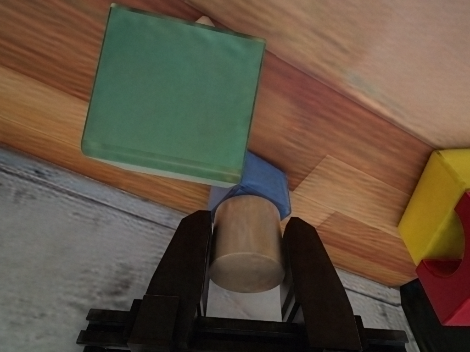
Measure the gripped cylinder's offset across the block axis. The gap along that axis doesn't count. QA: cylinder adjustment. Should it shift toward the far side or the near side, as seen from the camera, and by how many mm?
Far side, 2 mm
